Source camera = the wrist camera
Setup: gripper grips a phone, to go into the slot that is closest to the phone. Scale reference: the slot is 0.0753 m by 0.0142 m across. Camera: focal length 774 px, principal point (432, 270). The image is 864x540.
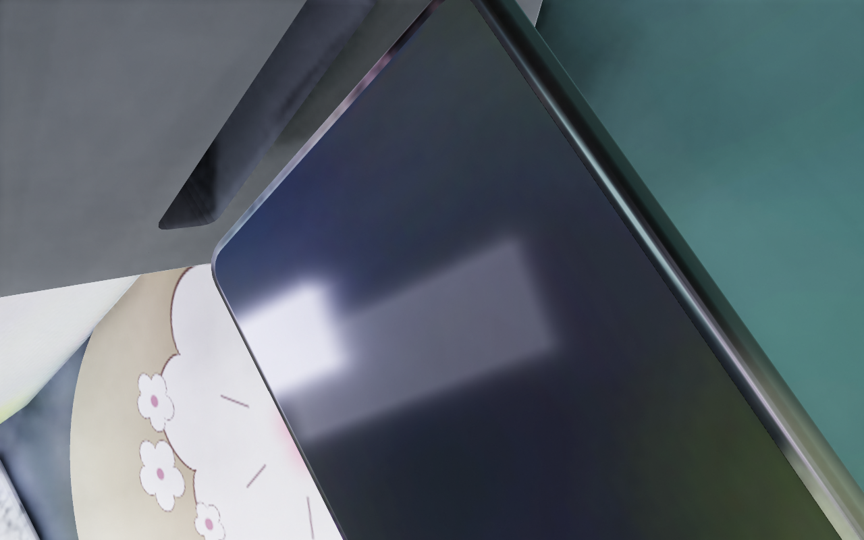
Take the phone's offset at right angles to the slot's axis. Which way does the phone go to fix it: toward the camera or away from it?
Away from the camera, 3.7 mm.
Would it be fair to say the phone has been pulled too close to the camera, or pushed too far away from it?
pulled
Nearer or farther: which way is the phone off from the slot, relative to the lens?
Nearer
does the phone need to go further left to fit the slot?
yes
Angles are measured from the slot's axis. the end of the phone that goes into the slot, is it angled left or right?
right
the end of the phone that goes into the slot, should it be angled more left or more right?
left
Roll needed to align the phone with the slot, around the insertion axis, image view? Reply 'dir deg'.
ccw 2
